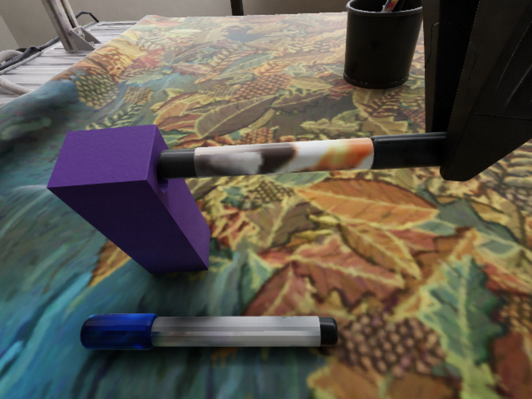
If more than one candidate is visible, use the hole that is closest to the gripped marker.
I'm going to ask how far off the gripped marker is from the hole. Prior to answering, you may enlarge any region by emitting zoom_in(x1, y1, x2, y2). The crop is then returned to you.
zoom_in(90, 100, 240, 250)
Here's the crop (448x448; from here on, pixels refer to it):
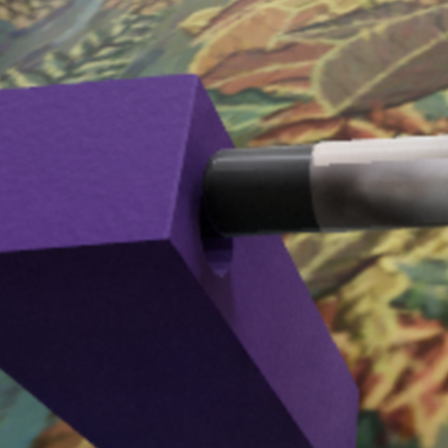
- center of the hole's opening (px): [217, 229]
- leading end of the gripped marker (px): [213, 194]
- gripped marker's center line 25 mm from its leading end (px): [394, 184]
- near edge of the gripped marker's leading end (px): [197, 195]
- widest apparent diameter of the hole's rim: 93 px
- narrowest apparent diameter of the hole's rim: 33 px
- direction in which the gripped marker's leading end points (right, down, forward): [-1.00, 0.05, 0.03]
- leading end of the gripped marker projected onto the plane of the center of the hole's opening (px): [204, 195]
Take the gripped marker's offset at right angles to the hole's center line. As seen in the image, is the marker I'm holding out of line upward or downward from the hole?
upward
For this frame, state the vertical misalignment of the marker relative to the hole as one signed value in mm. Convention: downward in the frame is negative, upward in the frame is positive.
+5 mm
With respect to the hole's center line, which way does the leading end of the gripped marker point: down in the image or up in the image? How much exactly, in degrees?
up, 1°
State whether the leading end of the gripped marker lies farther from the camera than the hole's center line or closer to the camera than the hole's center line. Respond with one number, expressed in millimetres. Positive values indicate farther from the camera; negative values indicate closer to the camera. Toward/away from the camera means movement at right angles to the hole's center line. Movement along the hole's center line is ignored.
-3
